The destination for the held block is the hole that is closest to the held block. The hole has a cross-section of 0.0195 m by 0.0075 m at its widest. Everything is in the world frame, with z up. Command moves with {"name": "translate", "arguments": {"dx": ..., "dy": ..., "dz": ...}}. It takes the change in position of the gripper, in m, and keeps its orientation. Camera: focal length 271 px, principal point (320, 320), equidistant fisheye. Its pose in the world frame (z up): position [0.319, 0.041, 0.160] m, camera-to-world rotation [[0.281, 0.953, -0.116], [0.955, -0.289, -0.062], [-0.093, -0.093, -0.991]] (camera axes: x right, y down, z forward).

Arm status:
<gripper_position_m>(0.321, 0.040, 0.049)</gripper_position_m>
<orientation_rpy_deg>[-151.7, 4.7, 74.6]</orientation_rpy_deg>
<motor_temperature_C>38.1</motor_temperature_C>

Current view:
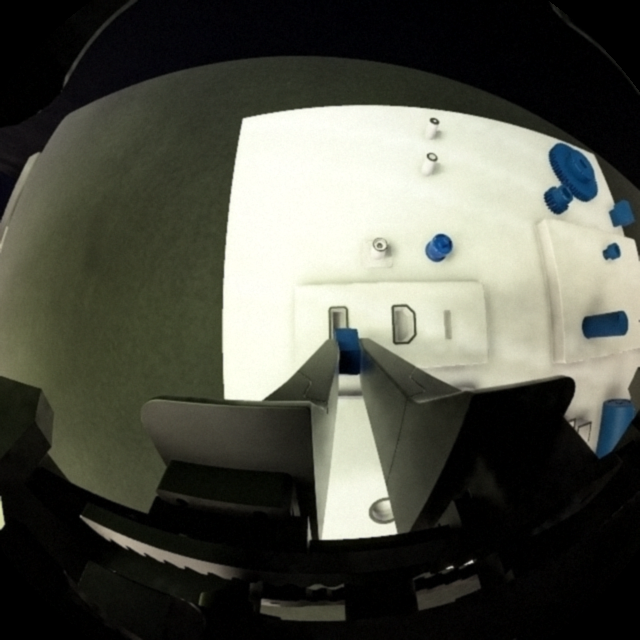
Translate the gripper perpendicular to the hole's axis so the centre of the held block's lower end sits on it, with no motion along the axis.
{"name": "translate", "arguments": {"dx": -0.011, "dy": 0.000, "dz": 0.000}}

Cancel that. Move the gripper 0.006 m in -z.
{"name": "translate", "arguments": {"dx": 0.000, "dy": 0.000, "dz": -0.006}}
